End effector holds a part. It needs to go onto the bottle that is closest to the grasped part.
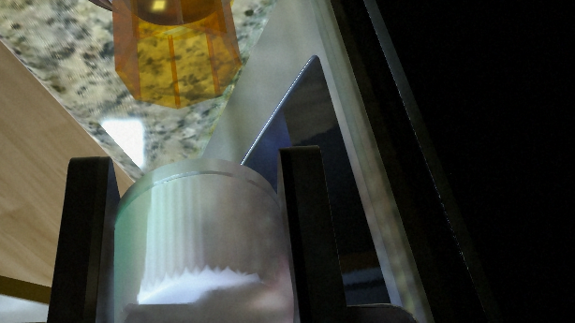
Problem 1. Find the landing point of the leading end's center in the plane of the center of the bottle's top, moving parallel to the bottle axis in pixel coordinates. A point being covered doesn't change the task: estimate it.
(181, 87)
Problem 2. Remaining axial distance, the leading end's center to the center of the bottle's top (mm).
32.7 mm
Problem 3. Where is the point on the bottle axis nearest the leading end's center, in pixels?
(197, 201)
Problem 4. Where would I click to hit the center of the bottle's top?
(179, 67)
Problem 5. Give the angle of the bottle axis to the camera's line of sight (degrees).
46.5 deg
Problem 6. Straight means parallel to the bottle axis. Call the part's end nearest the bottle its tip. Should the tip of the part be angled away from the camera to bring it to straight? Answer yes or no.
no
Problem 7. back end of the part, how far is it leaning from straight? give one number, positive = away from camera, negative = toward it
-10.1°
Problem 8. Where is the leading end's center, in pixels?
(198, 219)
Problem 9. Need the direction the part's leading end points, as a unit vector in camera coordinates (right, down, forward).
[-0.11, -0.64, 0.76]
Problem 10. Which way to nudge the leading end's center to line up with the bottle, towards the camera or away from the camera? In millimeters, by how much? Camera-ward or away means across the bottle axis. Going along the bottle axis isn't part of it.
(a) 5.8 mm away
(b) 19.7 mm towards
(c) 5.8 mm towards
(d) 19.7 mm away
c
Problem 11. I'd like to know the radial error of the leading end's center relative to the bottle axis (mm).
5.8 mm
